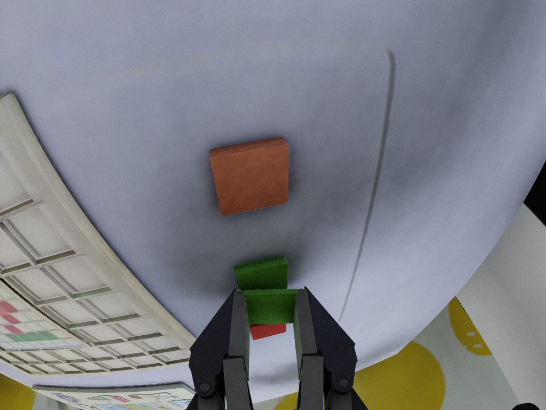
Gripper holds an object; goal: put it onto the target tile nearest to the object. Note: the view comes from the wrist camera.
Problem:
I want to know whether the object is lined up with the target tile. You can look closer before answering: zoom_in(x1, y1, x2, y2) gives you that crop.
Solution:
zoom_in(210, 230, 310, 330)
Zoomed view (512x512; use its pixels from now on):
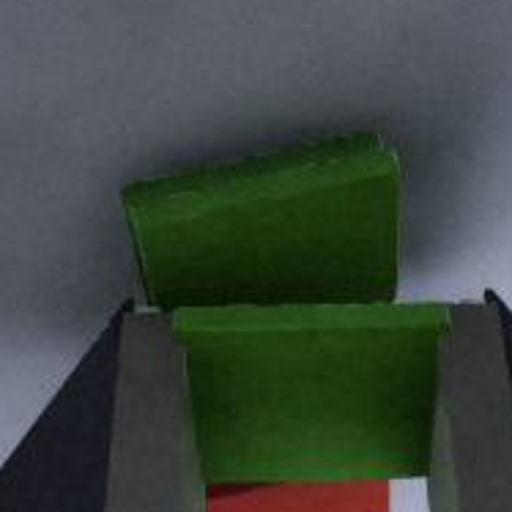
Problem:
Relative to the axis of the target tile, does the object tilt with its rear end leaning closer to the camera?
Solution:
Yes
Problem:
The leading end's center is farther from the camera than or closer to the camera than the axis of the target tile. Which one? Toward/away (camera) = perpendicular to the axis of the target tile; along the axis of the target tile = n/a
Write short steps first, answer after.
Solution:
Leading end at (310, 387), target tile at (277, 270)
Gap along the axis ≈ 10.8 mm
Pushed straight on, it lands at (283, 298)
Its miss has a component of 28.0 px farther from the camera
Scale that way ≈ 4.94 px/mm
Offset = 28.0 / 4.94 = 5.7 mm
So: Farther
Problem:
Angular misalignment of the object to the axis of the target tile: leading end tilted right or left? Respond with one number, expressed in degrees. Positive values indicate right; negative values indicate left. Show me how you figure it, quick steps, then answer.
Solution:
Leading end at (310, 387)
10 mm back along its center line: (313, 468)
If it were straight, that would be at (337, 474)
The difference has a component of 20.2 px left
At about 10.52 px/mm, that's 20.2 / 10.52 = 1.9 mm
Its rear end leans asin(1.9 / 10) = 11° that way, so its leading end points right
So: 11
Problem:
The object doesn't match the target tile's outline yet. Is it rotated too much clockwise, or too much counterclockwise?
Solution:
It's rotated too much clockwise.
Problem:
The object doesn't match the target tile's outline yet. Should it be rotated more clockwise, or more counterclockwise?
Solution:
It should be rotated more counterclockwise.
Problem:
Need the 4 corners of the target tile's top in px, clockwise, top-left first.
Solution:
(133, 228), (403, 167), (398, 304), (165, 359)
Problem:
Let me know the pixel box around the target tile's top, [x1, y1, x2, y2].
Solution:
[133, 167, 403, 359]
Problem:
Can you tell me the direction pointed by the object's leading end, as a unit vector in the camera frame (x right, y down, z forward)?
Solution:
[-0.04, -0.52, 0.86]
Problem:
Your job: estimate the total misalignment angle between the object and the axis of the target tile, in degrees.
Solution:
17
